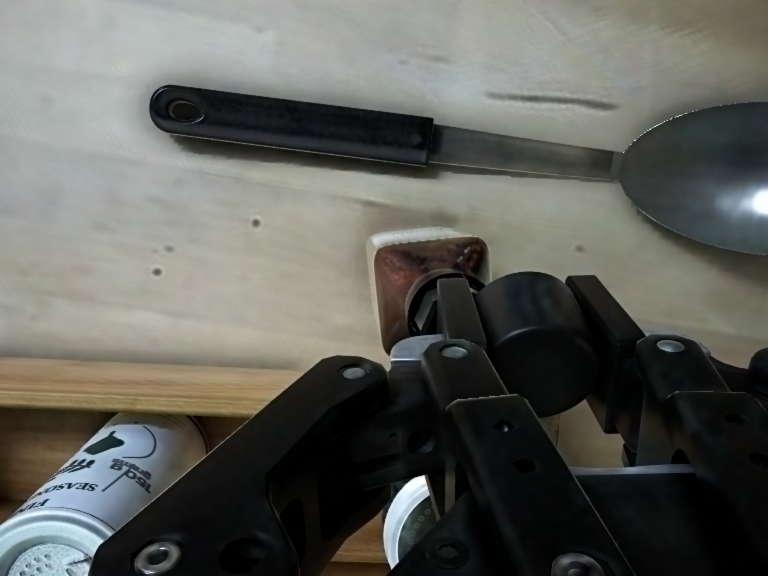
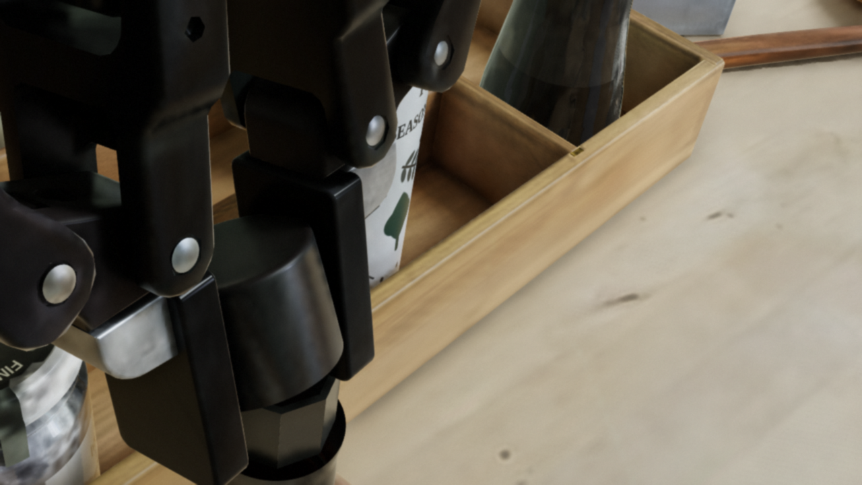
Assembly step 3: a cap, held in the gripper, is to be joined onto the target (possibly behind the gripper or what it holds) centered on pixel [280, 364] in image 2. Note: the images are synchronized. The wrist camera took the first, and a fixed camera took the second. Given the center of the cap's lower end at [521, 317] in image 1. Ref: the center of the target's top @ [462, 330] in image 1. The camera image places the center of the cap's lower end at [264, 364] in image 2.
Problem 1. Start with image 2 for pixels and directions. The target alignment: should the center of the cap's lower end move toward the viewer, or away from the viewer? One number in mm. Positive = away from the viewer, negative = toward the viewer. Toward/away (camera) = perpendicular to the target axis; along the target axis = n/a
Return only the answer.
12
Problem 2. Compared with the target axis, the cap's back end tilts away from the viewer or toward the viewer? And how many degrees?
Away, 20°
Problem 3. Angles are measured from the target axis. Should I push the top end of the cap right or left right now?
Right
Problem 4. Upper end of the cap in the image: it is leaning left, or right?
left
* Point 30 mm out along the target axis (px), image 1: [486, 359]
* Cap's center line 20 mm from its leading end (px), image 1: [539, 376]
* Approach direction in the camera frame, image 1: [-0.06, -0.14, 0.99]
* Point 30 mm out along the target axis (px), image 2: [289, 241]
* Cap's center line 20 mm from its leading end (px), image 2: [225, 253]
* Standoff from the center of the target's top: 15 mm
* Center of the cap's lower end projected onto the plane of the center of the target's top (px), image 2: [261, 421]
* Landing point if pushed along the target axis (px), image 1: [506, 306]
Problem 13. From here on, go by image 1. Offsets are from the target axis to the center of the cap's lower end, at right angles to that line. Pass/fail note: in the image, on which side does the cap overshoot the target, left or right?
Right
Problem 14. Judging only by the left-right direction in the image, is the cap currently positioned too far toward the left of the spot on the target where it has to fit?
No
